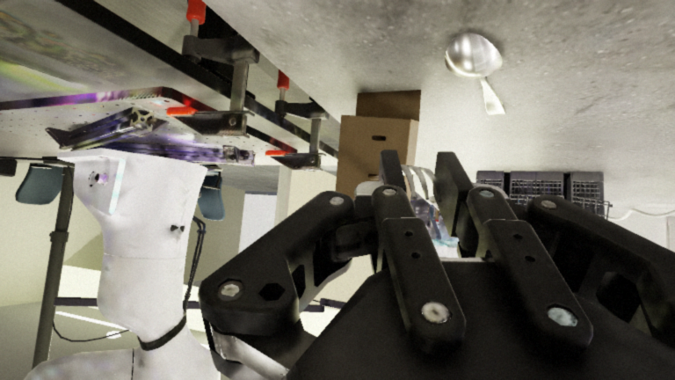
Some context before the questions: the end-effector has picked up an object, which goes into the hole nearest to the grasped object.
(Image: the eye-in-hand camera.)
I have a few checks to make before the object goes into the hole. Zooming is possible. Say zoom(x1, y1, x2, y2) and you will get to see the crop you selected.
zoom(310, 130, 410, 230)
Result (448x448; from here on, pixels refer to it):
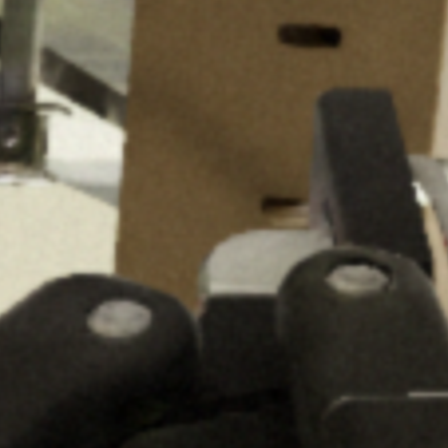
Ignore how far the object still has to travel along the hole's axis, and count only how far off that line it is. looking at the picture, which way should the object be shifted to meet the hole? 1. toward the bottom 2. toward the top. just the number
2
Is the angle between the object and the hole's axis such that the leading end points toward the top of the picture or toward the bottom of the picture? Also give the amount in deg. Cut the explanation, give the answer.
0 degrees
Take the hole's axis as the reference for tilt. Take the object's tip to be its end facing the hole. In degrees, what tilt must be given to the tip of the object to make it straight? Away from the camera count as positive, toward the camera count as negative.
-24°
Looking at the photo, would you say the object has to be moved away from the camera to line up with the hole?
No
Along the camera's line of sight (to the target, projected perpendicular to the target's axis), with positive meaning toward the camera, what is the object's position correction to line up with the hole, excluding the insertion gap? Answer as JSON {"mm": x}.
{"mm": 2}
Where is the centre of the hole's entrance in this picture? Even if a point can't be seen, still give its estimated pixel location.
(292, 210)
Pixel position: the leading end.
(286, 221)
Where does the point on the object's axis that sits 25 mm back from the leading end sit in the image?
(301, 217)
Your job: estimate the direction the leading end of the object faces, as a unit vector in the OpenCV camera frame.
[-0.02, 0.01, 1.00]
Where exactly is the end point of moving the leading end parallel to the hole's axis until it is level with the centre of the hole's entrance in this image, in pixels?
(288, 221)
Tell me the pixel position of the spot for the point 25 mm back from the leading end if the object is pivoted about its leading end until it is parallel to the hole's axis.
(248, 234)
